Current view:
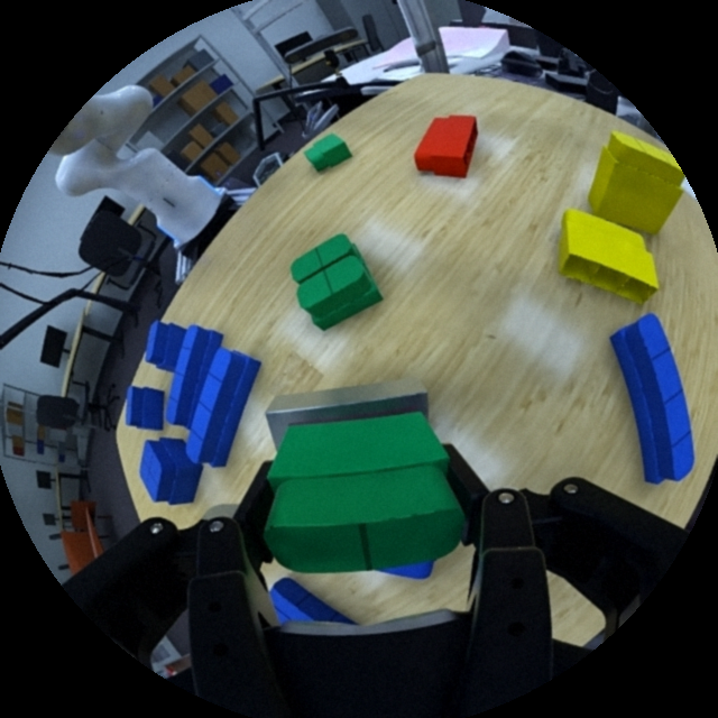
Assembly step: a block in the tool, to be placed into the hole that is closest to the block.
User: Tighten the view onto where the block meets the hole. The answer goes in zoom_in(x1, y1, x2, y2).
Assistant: zoom_in(200, 270, 480, 550)
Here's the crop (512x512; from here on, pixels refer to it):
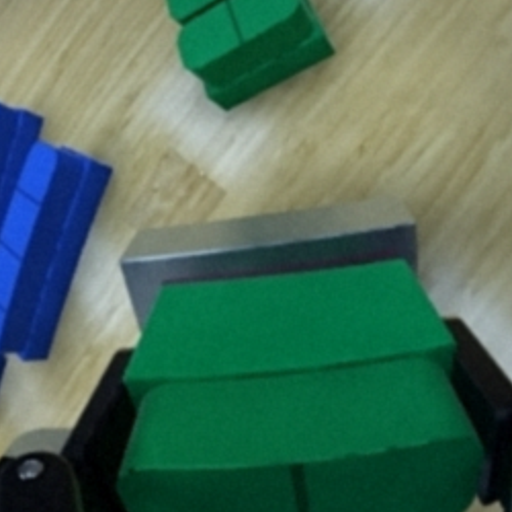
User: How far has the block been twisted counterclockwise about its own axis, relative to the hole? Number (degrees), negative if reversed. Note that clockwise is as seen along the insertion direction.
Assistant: -1
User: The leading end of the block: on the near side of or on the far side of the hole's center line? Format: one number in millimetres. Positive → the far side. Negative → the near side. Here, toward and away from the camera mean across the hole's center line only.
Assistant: -13.5
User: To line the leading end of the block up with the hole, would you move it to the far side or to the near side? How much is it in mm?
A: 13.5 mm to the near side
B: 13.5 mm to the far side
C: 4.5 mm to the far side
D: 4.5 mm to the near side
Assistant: B
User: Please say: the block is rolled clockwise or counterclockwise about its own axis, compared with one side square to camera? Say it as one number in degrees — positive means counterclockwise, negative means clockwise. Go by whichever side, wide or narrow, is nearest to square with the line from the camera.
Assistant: 2
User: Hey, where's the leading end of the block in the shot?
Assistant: (289, 325)
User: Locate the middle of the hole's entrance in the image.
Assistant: (286, 317)
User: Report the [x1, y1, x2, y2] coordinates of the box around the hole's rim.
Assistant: [179, 259, 385, 365]
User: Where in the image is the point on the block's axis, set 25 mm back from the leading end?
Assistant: (293, 387)
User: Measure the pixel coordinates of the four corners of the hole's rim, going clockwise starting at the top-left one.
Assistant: (179, 286), (381, 259), (385, 341), (200, 365)
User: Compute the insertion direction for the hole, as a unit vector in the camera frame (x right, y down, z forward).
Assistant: [-0.05, -0.25, 0.97]
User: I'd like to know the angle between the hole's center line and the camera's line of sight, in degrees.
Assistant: 33
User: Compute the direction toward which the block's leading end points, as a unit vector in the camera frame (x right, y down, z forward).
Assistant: [-0.04, -0.23, 0.97]
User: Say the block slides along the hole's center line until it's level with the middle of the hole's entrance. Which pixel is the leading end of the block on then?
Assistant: (285, 281)
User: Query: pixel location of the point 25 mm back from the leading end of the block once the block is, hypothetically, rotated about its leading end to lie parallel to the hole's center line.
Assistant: (294, 388)
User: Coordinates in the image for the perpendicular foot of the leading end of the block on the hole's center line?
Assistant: (290, 365)
